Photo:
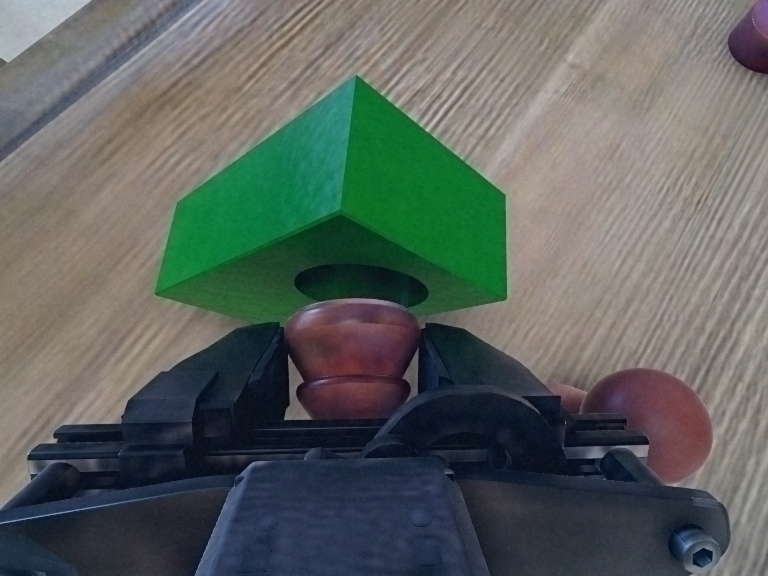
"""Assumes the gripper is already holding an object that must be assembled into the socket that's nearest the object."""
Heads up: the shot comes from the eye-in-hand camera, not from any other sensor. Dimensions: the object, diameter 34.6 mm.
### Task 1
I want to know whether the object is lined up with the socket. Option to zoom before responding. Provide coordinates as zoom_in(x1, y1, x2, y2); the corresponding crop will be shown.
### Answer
zoom_in(210, 190, 480, 460)
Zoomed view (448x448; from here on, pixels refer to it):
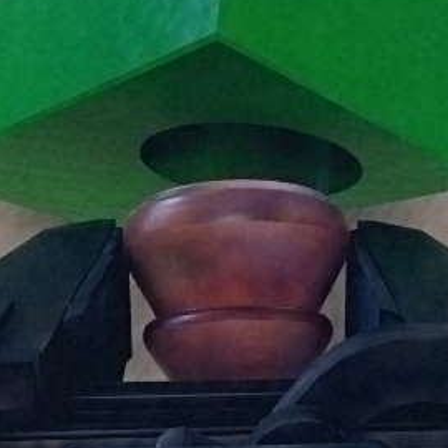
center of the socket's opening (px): x=251, y=166
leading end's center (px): x=236, y=208
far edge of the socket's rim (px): x=247, y=199
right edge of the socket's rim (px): x=361, y=177
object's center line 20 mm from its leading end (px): x=238, y=340
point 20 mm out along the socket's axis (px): x=240, y=284
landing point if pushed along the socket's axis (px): x=242, y=150
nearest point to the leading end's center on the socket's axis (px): x=246, y=222

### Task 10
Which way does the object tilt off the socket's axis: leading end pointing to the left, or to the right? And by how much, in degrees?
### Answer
left, 7 degrees

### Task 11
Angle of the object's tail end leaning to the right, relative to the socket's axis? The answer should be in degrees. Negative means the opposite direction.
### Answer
7

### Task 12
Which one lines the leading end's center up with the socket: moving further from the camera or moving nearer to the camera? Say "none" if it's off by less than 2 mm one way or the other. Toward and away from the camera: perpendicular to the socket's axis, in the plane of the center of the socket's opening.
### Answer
further

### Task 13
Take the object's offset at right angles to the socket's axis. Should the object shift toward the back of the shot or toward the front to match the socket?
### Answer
Toward the back
